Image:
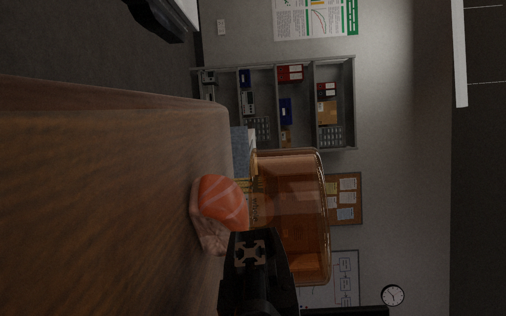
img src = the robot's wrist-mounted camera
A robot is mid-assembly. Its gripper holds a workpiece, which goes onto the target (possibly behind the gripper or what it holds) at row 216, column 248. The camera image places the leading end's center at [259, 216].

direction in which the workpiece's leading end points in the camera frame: [-0.99, 0.08, 0.12]
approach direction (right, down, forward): [-1.00, 0.07, 0.04]
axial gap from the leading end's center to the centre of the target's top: 6.7 mm
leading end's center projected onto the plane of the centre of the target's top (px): [248, 217]
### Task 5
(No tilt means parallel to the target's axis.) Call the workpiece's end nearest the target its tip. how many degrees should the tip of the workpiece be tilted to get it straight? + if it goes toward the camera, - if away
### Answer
+5°
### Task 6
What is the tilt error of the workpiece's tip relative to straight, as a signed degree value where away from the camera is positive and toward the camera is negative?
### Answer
+5°
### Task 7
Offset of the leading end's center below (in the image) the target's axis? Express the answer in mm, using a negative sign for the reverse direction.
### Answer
0.4
